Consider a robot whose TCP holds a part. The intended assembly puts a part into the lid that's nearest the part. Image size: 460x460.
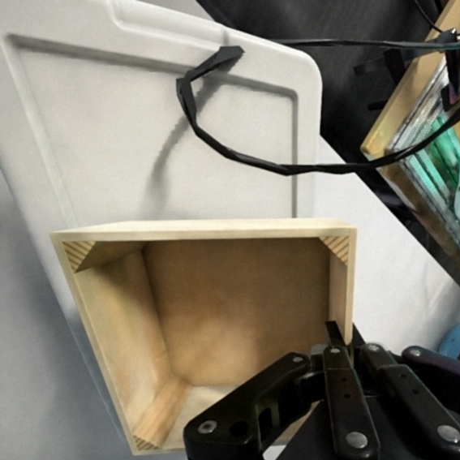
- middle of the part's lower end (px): (245, 313)
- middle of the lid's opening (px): (211, 285)
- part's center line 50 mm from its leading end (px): (232, 348)
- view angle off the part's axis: 25°
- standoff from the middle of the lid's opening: 0.0553 m
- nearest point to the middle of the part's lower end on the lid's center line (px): (227, 314)
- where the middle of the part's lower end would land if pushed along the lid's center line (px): (227, 285)
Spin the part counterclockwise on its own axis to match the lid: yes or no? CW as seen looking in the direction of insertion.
no
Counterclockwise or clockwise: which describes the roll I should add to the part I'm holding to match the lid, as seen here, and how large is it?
Clockwise, 2°.
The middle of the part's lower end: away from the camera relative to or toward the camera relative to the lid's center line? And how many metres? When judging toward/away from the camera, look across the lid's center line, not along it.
away, 0.0068 m
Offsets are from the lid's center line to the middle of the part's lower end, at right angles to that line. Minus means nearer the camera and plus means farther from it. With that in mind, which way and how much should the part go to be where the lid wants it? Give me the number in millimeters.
-6.8 mm
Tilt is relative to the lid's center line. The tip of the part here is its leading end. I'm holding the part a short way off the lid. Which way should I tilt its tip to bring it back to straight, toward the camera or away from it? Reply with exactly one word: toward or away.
toward
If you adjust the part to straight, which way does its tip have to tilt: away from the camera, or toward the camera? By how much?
Toward the camera, 16 degrees
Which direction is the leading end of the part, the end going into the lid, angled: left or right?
right
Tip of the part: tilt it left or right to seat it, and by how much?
Left by 21°
